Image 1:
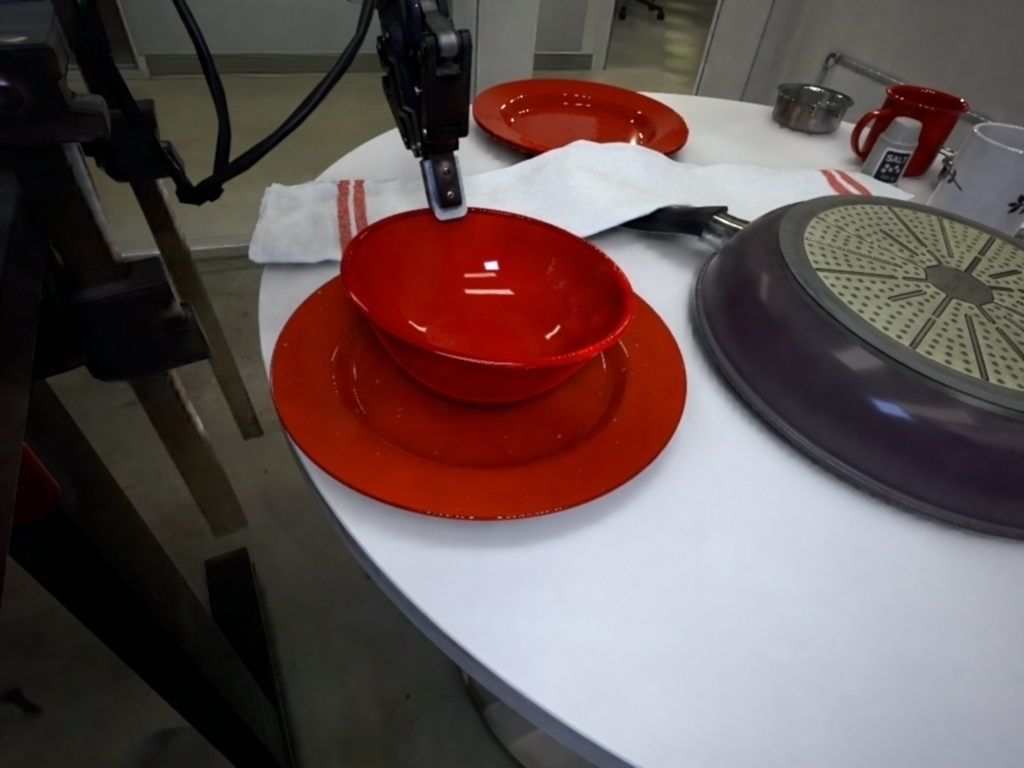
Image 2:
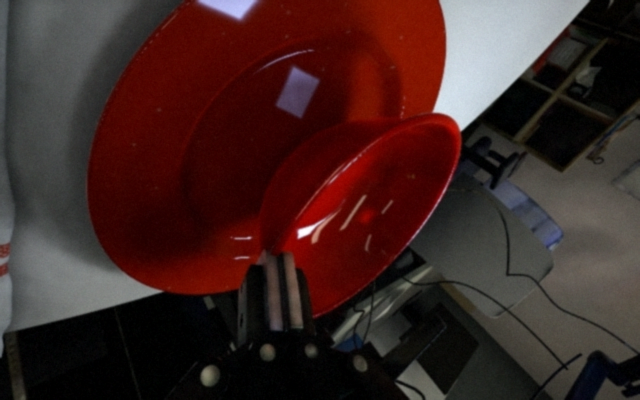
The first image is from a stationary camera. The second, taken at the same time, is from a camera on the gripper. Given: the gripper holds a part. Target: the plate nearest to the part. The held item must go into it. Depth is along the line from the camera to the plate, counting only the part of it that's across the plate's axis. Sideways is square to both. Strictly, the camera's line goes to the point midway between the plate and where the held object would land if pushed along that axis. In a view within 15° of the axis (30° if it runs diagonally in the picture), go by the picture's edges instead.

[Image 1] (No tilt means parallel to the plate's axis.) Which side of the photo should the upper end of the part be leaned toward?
The left.
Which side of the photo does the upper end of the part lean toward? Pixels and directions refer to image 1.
The right.
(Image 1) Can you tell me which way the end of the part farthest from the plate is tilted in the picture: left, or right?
Right
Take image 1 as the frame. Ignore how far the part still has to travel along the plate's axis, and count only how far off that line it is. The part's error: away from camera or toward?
Toward the camera.
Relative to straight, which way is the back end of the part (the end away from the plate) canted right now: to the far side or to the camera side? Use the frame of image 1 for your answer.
Far side
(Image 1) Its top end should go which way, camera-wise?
Toward the camera.
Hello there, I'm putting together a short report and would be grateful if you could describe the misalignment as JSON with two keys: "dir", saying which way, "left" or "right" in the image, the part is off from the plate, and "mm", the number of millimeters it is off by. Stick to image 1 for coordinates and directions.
{"dir": "left", "mm": 1.5}
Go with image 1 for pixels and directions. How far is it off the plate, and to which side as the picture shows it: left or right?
1.5 mm to the left
